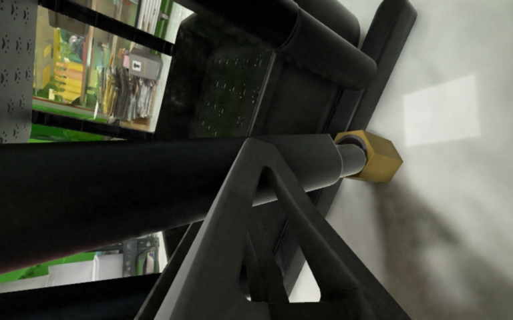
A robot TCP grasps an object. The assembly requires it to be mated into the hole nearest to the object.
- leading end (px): (351, 158)
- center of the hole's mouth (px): (347, 153)
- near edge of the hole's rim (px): (362, 157)
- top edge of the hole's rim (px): (352, 137)
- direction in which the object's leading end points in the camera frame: [0.79, -0.09, 0.60]
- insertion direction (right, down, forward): [0.83, 0.15, 0.54]
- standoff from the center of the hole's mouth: 9 mm
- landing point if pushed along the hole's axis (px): (358, 160)
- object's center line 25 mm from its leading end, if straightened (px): (328, 153)
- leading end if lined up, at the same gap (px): (340, 152)
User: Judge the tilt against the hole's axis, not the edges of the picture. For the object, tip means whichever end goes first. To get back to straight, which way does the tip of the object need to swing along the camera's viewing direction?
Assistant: Toward the camera
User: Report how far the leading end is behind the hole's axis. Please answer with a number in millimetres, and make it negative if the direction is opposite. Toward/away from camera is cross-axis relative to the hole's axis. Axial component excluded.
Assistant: -10
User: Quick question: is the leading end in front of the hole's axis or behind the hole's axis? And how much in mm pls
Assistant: in front, 10 mm
